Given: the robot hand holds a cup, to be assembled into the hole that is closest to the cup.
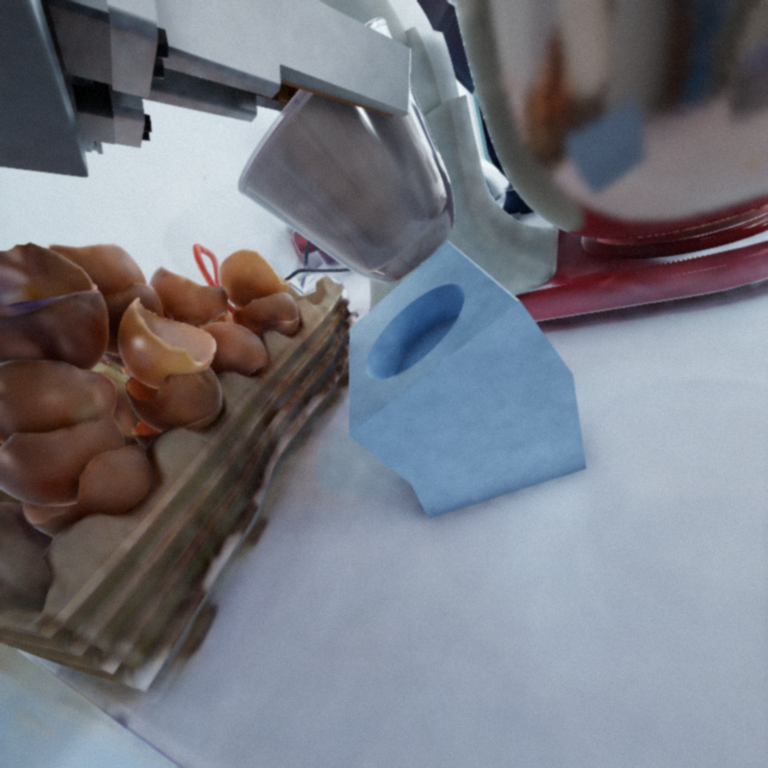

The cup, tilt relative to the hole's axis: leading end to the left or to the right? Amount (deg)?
0°
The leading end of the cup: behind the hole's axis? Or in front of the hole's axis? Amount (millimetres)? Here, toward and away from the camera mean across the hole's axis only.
7.3 mm behind
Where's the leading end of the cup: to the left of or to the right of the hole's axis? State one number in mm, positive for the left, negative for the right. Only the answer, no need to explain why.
-24.0
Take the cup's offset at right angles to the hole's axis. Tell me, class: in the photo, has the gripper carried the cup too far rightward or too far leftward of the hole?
It has carried it too far rightward.
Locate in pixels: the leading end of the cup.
(417, 250)
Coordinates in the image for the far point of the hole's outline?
(400, 312)
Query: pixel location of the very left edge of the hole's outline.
(366, 370)
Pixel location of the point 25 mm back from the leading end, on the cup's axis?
(377, 201)
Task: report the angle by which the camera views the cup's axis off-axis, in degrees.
76
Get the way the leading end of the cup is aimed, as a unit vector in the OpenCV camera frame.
[0.66, 0.62, 0.43]
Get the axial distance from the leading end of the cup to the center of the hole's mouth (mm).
22.2
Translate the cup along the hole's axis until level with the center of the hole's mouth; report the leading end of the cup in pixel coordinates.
(448, 288)
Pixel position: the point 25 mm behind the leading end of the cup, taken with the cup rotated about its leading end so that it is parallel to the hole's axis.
(377, 201)
